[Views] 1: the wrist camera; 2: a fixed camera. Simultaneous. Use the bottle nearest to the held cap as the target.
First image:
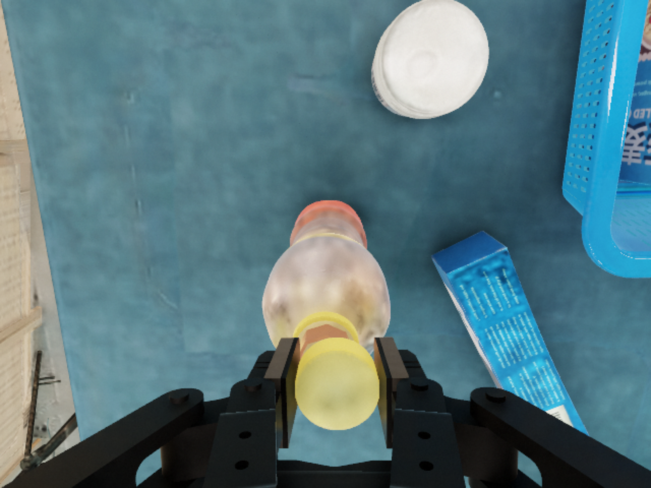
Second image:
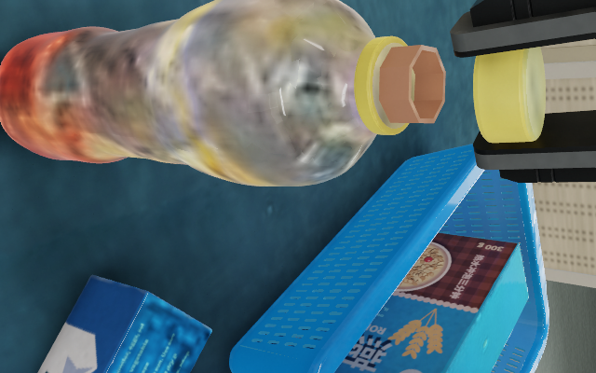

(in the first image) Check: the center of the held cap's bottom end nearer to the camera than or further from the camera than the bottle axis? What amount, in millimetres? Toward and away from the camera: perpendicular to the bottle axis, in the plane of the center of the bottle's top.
Nearer, 4.7 mm
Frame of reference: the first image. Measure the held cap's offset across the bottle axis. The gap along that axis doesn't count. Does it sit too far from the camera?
No.
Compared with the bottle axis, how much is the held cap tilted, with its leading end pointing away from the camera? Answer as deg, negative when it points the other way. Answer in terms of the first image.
+8
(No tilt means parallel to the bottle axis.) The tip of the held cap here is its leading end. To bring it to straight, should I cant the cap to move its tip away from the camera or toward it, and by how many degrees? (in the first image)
Tip toward the camera, 8°
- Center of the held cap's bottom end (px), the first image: (336, 373)
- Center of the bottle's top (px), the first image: (324, 361)
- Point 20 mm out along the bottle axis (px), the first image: (324, 391)
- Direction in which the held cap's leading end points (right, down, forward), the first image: [0.01, -0.13, 0.99]
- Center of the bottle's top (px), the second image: (427, 84)
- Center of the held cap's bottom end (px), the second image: (486, 92)
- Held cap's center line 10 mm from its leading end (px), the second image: (522, 89)
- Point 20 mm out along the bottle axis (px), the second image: (493, 82)
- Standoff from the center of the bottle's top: 15.5 mm
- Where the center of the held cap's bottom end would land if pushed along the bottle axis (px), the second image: (437, 93)
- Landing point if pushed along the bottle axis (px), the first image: (336, 351)
